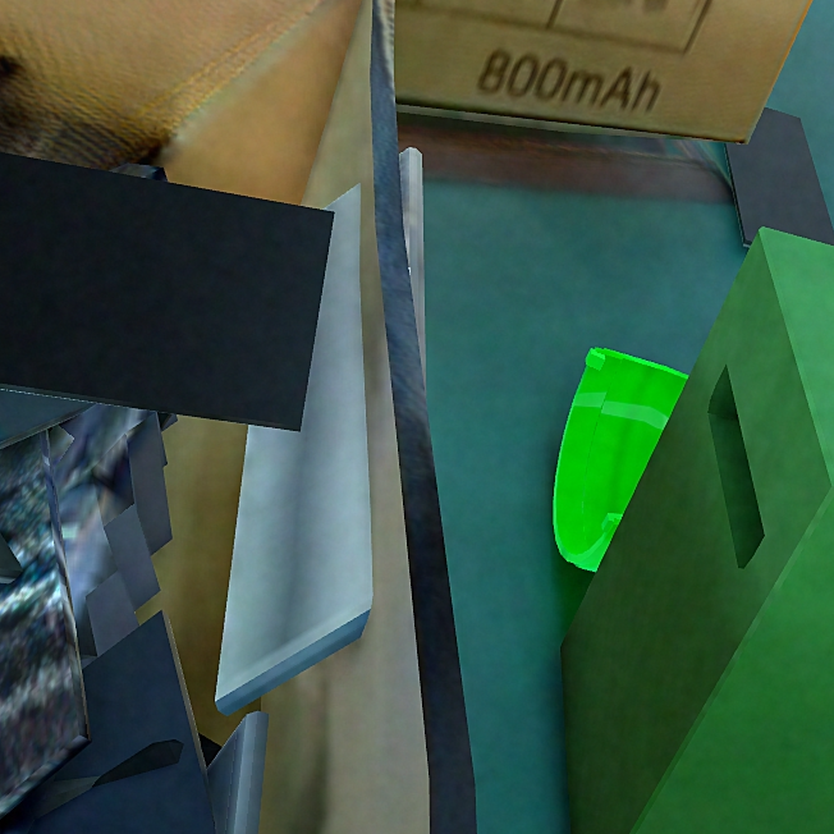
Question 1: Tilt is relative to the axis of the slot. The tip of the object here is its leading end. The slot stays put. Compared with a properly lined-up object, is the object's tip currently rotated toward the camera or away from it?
The tip is rotated 3.0° toward the camera.
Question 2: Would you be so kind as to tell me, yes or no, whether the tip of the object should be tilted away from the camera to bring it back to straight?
Yes
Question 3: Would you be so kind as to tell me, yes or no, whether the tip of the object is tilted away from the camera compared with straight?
No
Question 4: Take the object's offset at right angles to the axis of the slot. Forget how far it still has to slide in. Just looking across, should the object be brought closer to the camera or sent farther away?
farther away
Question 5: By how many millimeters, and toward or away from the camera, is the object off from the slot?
4.9 mm toward the camera.
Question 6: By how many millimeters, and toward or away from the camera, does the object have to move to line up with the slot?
4.9 mm away from the camera.
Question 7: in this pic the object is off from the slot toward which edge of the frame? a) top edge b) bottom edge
a
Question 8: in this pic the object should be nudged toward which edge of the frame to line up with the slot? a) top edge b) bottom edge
b
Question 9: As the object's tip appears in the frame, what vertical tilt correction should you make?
Tip tilted down
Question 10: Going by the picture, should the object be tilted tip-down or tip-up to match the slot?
tip-down
